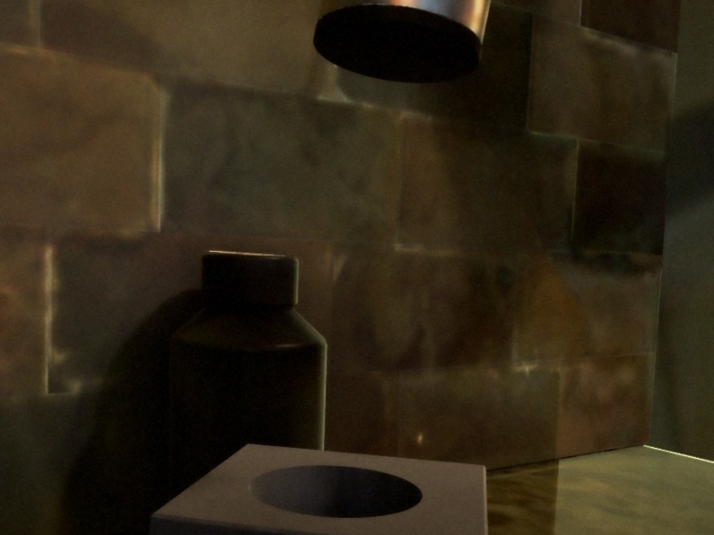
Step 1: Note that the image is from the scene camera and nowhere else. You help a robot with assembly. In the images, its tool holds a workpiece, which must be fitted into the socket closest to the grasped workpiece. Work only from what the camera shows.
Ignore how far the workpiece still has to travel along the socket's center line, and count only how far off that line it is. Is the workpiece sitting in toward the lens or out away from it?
out
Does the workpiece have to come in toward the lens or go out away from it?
in
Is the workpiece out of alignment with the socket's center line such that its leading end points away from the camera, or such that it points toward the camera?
Toward
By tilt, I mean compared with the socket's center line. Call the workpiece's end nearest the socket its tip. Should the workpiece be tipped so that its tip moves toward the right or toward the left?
Its tip should move toward the right.
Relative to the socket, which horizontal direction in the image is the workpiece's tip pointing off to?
Left
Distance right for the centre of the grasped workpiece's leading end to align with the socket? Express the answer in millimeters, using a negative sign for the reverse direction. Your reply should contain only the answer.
-8.3
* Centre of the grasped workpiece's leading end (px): (394, 55)
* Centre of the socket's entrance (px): (334, 488)
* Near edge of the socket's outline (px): (330, 517)
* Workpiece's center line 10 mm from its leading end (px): (404, 1)
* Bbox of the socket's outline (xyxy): [248, 465, 421, 517]
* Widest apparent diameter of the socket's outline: 174 px
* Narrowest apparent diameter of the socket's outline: 52 px
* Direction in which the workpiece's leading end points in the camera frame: [-0.17, 0.98, 0.07]
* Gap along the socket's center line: 81.4 mm
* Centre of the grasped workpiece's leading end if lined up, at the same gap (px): (349, 46)
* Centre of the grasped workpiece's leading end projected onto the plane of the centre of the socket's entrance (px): (377, 481)
